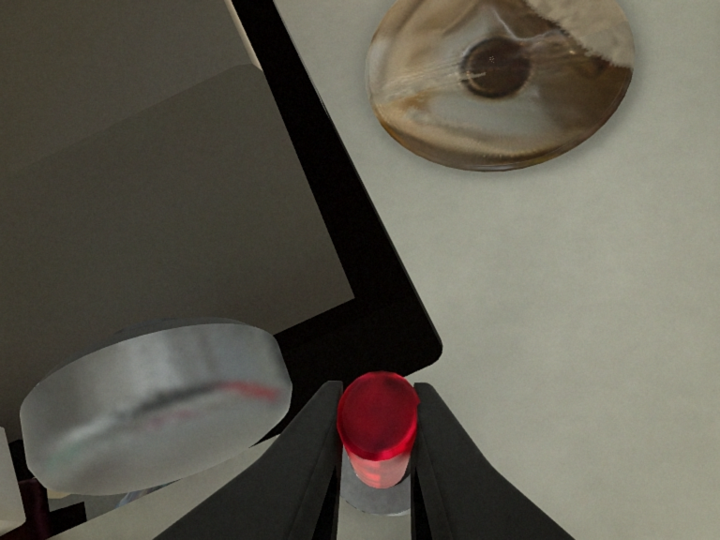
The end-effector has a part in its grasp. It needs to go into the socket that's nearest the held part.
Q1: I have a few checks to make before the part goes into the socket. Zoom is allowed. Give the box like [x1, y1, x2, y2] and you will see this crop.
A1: [290, 390, 440, 540]
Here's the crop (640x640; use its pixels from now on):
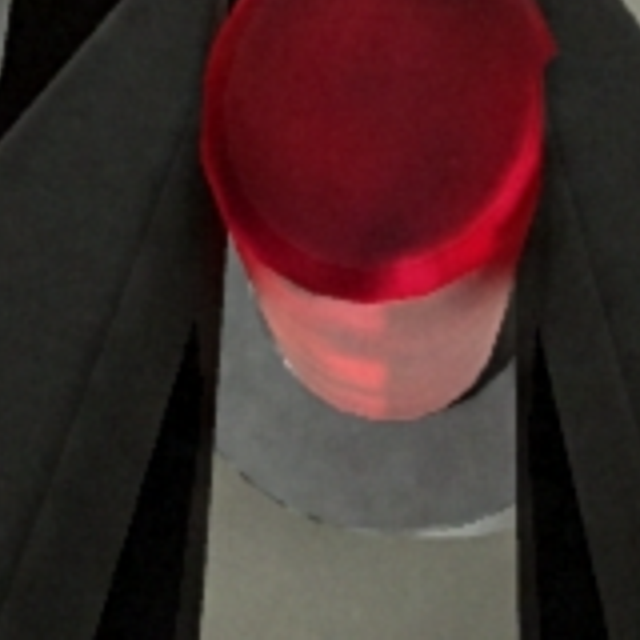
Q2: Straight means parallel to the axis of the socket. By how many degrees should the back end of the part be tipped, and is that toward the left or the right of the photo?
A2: 7.4°, toward the left.
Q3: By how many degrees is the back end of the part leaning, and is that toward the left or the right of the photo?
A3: 7.4°, toward the right.
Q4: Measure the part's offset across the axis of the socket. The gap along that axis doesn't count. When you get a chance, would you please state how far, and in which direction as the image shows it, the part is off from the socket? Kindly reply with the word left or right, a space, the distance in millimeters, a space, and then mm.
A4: right 1 mm
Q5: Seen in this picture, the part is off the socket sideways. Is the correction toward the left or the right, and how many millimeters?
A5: Toward the left, 1 mm
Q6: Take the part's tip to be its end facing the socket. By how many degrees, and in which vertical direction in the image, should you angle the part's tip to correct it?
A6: 2.1° up
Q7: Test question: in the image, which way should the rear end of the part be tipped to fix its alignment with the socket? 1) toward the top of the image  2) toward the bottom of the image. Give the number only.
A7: 2
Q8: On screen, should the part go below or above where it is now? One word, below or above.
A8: above
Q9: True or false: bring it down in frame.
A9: False
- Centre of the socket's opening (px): (391, 268)
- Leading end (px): (384, 308)
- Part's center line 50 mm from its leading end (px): (329, 160)
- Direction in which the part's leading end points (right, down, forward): [0.07, 0.41, 0.91]
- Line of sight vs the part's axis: 7.3 deg
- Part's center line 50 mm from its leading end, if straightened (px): (174, 209)
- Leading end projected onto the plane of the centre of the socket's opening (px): (403, 318)
